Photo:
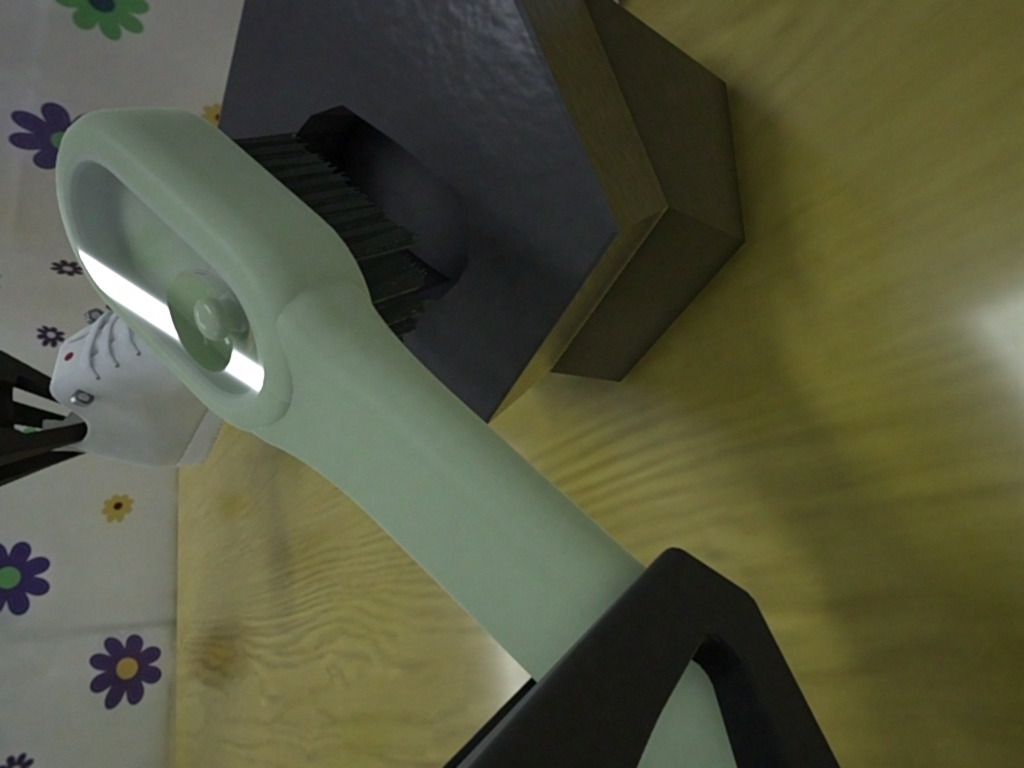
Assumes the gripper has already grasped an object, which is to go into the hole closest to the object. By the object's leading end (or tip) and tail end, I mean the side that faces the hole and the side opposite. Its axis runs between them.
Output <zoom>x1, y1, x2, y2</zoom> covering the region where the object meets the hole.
<zoom>110, 0, 680, 570</zoom>
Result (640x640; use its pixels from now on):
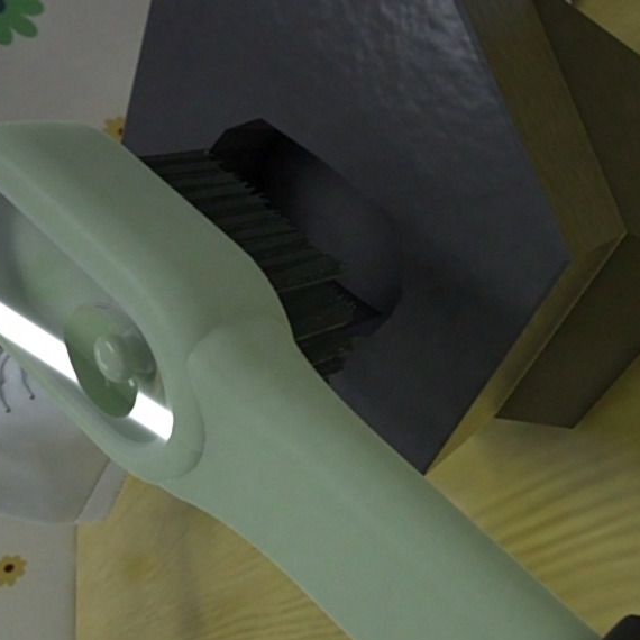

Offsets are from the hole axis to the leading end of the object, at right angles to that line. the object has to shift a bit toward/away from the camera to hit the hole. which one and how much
away, 6.3 mm

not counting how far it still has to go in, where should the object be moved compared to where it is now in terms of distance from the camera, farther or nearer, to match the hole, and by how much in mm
farther, 6.3 mm

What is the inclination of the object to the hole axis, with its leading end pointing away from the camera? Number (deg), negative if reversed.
-6

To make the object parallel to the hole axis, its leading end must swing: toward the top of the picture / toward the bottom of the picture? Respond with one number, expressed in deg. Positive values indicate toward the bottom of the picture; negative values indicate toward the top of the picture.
0
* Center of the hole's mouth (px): [298, 229]
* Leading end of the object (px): [256, 267]
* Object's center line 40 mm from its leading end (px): [58, 315]
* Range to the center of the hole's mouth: 16.6 cm
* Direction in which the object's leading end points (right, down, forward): [0.54, -0.36, 0.76]

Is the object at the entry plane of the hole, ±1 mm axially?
No
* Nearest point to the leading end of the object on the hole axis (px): [225, 244]
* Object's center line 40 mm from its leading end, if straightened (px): [73, 313]
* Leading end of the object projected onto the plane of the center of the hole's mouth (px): [327, 250]
